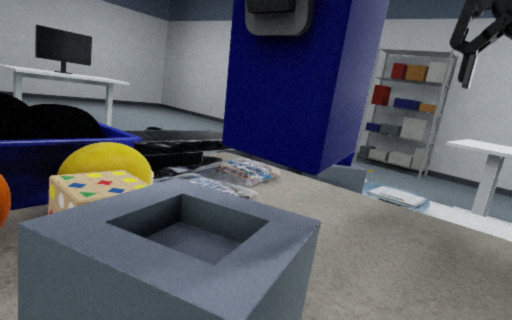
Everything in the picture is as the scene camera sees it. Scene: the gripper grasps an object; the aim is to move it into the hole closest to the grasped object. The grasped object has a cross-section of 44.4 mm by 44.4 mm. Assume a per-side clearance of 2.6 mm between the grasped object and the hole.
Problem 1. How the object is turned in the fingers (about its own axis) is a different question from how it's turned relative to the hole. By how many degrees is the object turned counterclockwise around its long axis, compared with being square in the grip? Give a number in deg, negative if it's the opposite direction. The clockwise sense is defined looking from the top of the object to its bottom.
-6
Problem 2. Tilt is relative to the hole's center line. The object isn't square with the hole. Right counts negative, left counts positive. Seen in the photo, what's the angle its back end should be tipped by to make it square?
-2°
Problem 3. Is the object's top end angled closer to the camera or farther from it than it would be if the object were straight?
It's angled closer to the camera.
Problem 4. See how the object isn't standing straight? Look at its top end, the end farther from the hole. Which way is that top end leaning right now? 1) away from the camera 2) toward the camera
2
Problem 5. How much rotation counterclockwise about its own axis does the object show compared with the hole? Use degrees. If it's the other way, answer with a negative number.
-9
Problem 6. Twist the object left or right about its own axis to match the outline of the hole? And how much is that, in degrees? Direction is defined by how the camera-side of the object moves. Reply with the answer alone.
9 deg right
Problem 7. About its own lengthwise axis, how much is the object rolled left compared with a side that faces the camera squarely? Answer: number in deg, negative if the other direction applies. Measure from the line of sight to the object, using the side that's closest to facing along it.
+26
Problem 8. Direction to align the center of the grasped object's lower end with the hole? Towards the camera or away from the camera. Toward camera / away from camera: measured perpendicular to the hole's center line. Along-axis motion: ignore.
Towards
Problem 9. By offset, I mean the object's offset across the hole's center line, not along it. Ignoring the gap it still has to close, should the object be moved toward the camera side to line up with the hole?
Yes
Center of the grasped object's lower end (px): (291, 148)
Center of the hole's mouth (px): (195, 221)
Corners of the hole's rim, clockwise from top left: (103, 222), (182, 193), (270, 221), (214, 266)
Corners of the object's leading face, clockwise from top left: (220, 145), (274, 129), (355, 151), (316, 177)
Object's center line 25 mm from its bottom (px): (300, 92)
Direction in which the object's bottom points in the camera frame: [-0.11, 0.93, 0.34]
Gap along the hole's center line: 34.7 mm
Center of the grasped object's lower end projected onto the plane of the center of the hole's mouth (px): (278, 221)
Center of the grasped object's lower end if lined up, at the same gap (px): (205, 141)
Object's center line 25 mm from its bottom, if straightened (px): (301, 91)
